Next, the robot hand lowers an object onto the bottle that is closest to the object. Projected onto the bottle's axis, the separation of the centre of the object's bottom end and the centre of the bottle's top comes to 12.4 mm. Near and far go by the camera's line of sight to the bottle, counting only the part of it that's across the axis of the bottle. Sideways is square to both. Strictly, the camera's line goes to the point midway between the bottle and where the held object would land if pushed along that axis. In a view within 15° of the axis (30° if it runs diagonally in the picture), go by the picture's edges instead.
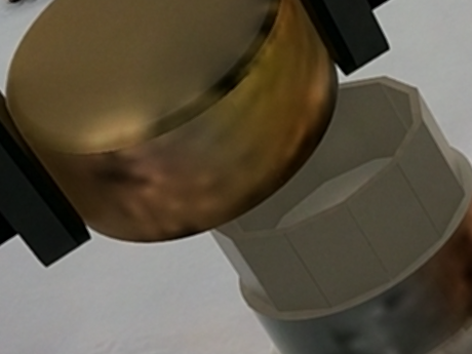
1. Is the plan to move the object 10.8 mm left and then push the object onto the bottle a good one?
Not yet. That move goes the wrong way. Swing the object's top 14 degrees farther from the camera, pivoting on its lower end. Shift the object 10.8 mm right. Then push it straight on.
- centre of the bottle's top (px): (311, 154)
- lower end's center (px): (200, 127)
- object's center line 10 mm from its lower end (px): (169, 76)
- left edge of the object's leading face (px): (70, 206)
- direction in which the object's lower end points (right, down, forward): [0.33, 0.69, 0.65]
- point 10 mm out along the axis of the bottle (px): (277, 99)
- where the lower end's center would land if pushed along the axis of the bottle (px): (244, 195)
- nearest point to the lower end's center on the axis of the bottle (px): (268, 85)
